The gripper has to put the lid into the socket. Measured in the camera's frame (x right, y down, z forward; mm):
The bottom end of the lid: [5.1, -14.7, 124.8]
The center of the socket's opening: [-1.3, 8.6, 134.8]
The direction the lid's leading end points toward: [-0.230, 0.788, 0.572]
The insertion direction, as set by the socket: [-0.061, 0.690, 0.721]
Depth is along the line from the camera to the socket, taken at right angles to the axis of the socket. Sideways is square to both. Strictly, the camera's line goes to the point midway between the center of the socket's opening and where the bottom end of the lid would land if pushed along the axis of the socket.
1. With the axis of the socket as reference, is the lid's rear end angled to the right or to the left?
Right
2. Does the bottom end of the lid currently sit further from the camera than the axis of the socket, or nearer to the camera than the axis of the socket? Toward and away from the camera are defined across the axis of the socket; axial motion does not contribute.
Further
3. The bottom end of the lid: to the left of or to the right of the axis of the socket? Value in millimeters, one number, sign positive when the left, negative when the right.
-4.1
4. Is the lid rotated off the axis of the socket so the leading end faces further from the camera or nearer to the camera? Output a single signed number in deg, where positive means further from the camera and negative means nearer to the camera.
-10.9
